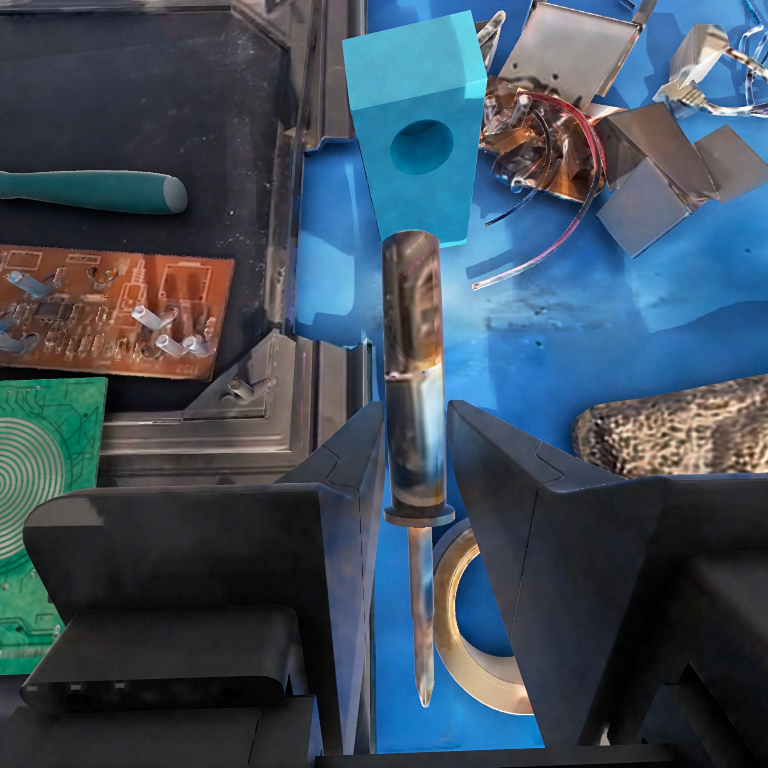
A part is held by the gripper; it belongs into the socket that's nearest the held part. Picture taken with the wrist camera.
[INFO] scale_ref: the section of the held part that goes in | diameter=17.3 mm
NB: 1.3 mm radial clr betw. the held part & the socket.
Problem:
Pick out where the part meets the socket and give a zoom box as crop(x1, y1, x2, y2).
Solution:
crop(140, 130, 590, 580)
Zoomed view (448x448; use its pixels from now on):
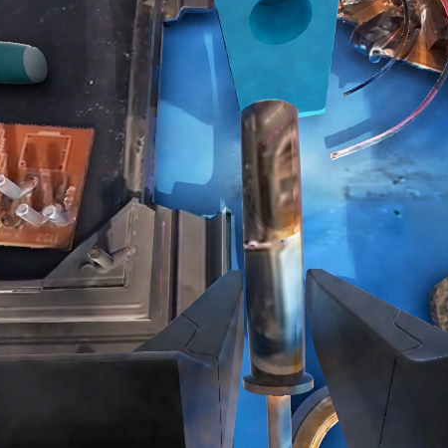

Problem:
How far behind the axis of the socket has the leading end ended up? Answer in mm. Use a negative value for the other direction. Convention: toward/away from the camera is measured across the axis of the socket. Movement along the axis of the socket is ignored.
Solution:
1.8

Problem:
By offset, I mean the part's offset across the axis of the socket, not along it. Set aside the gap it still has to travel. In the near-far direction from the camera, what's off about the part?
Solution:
It's too far from the camera.

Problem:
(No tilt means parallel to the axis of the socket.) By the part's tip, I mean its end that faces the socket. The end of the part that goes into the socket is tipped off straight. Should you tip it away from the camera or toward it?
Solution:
away

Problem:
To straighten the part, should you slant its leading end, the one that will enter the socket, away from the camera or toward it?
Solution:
away
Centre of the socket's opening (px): (280, 19)
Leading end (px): (268, 109)
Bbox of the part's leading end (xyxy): [240, 95, 297, 121]
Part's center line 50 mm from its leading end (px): (274, 277)
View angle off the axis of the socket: 44.8°
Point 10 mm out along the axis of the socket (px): (284, 45)
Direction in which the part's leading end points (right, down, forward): [-0.03, -1.00, 0.07]
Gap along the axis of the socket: 29.0 mm
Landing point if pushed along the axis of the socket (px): (256, 30)
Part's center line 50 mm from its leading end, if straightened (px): (294, 272)
